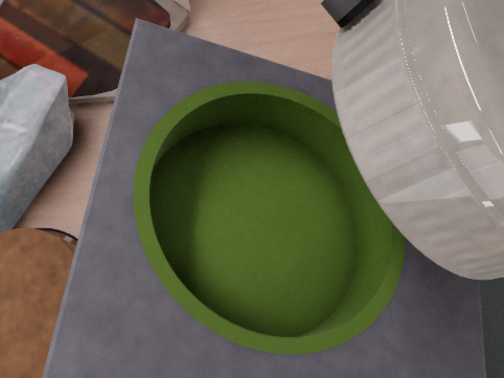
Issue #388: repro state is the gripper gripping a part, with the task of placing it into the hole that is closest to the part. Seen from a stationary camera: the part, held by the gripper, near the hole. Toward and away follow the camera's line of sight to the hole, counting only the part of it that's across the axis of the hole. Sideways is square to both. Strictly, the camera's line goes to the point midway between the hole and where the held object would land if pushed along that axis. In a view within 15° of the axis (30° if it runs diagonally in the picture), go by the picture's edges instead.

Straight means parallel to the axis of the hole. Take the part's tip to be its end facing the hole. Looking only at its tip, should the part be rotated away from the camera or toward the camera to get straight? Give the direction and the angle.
Away from the camera, 12°
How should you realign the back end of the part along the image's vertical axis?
Tilt it up
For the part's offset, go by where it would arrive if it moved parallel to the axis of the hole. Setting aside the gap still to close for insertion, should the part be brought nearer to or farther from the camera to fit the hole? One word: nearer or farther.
nearer
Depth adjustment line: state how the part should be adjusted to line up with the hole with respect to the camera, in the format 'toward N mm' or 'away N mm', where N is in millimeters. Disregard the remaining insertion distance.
toward 25.8 mm
